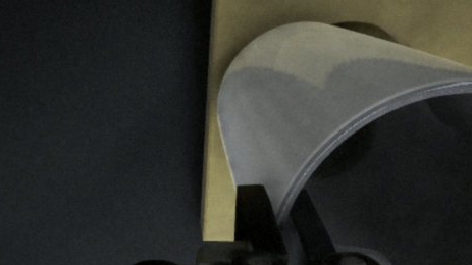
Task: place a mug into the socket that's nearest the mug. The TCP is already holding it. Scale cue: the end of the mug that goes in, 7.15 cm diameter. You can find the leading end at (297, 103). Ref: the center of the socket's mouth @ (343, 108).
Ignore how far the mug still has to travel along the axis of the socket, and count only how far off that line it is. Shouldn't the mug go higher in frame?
No
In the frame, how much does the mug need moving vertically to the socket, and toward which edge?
3.3 mm, toward the bottom edge
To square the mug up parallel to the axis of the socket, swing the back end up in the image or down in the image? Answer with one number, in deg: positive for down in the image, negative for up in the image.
-3
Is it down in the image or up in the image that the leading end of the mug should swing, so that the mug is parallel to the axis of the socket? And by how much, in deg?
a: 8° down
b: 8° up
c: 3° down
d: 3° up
c
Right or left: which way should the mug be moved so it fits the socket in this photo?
right
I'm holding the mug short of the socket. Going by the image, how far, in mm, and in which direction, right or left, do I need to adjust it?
20.9 mm, right
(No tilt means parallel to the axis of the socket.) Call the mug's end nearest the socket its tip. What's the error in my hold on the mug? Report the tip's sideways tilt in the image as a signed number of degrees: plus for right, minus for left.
-4°
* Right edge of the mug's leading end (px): (377, 102)
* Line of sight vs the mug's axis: 23°
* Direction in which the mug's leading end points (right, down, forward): [-0.06, -0.39, 0.92]
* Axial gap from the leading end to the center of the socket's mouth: 4.8 mm
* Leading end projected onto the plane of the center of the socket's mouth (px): (295, 101)
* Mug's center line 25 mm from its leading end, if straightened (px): (310, 118)
